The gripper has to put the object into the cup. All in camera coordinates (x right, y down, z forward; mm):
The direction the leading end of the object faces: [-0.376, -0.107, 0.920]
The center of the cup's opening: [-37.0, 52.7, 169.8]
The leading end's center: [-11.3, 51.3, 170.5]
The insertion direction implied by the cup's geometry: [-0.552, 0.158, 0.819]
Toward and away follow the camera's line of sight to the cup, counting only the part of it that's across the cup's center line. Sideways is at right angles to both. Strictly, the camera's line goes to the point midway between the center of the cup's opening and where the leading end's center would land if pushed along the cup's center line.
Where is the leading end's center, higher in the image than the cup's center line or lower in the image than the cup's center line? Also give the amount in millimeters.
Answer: 7 mm higher

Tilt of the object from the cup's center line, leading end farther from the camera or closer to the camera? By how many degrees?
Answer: 6.2° farther

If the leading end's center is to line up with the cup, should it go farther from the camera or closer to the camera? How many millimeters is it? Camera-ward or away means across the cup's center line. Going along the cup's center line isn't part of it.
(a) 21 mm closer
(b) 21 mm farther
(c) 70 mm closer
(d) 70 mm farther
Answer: a

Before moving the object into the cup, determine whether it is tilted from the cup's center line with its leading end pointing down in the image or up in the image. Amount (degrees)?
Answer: 18.2° up
